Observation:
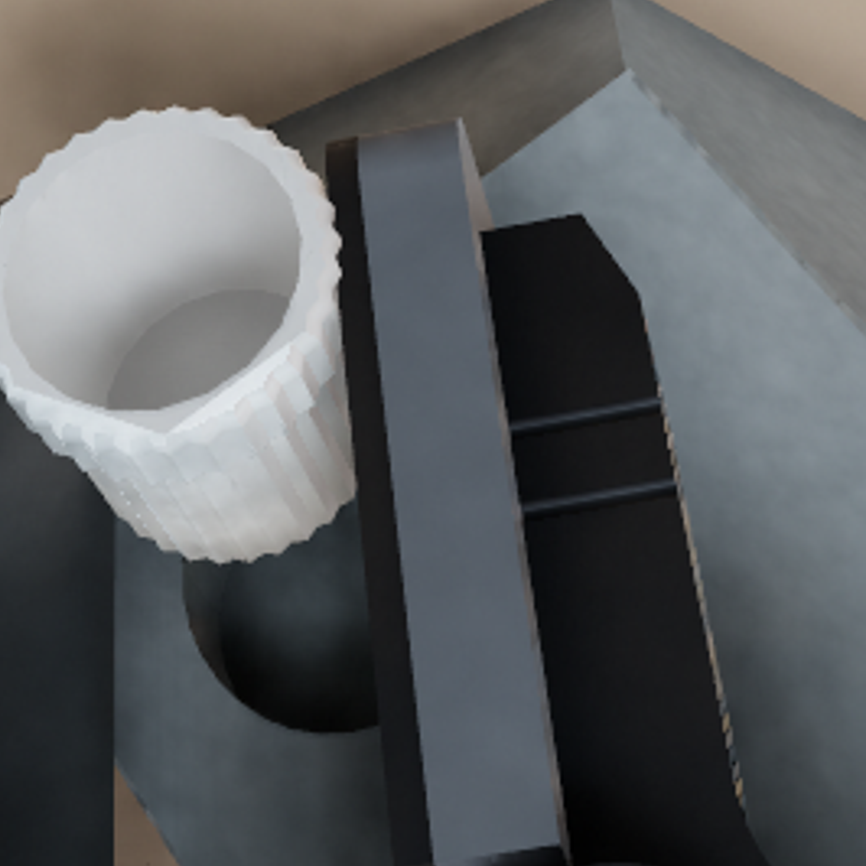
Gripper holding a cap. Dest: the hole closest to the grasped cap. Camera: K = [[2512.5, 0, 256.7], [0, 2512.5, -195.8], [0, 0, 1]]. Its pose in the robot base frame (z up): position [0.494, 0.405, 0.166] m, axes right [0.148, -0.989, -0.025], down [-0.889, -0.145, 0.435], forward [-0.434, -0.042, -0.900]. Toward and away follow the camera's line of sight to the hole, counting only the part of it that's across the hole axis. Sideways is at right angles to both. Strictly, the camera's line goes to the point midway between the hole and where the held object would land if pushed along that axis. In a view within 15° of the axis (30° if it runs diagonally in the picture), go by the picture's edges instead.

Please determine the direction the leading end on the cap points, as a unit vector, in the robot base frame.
[-0.83, -0.34, -0.43]

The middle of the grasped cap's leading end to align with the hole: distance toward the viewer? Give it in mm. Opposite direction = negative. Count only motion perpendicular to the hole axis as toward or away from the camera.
4.6

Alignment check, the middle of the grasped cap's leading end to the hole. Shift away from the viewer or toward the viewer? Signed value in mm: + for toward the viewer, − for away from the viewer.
4.6

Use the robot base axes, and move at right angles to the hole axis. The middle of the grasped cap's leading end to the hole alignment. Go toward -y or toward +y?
-y

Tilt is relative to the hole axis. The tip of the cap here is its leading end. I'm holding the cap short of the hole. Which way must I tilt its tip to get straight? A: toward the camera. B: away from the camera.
B

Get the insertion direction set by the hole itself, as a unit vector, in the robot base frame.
[-0.80, -0.29, -0.53]

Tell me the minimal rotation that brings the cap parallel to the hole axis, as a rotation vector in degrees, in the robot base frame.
[3, -6, -2]
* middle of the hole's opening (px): (330, 574)
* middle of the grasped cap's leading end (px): (239, 422)
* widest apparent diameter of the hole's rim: 311 px
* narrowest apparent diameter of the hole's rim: 297 px
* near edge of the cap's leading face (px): (315, 546)
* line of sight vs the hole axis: 17°
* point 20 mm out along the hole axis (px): (267, 470)
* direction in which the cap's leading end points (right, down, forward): [0.22, 0.60, 0.77]
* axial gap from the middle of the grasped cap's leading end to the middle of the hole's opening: 15.6 mm
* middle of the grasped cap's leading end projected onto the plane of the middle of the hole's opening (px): (290, 506)
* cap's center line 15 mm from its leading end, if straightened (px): (180, 324)
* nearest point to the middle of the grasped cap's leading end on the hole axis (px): (282, 495)
